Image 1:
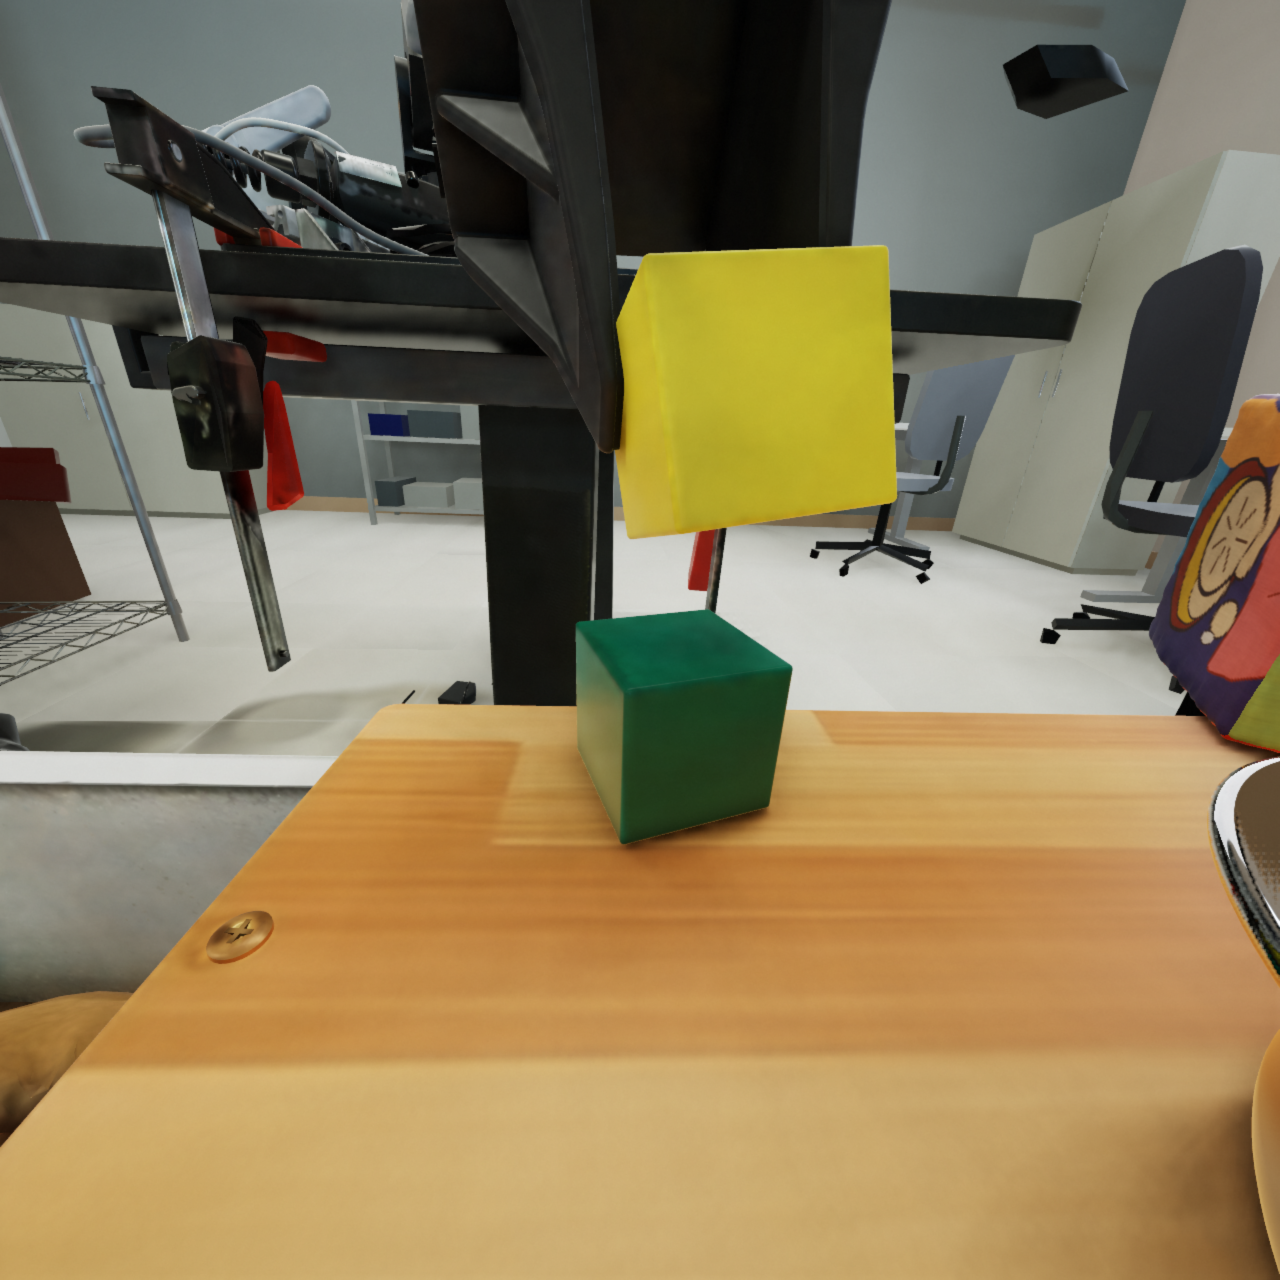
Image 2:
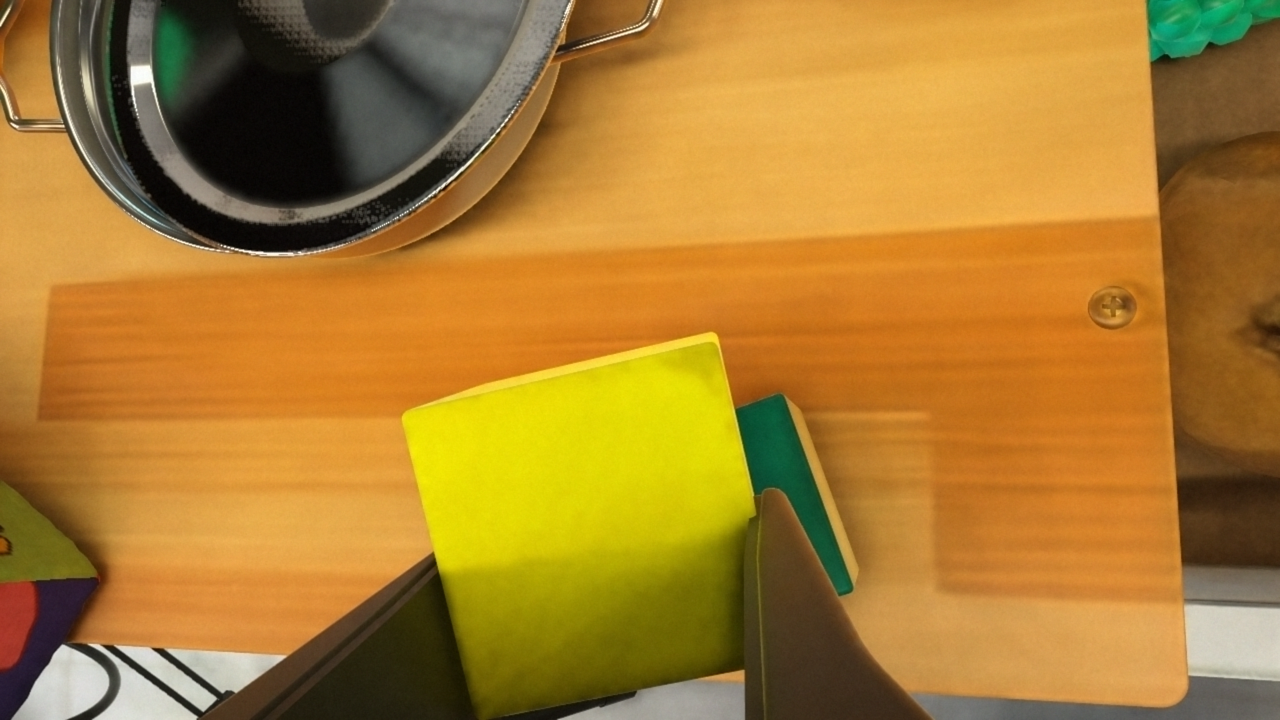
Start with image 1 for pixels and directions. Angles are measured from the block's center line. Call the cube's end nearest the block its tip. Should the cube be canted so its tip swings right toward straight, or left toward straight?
Left
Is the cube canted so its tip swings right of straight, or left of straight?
Right
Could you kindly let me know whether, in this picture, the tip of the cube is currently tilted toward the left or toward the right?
The tip is tilted toward the right.
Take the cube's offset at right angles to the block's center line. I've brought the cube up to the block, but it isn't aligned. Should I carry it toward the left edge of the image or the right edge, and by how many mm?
The left edge, 8.8 mm
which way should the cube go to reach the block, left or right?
left
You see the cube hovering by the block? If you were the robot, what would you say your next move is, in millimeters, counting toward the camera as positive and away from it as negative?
-4.7 mm
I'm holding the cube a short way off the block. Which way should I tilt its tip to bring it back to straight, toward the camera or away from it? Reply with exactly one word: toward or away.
away
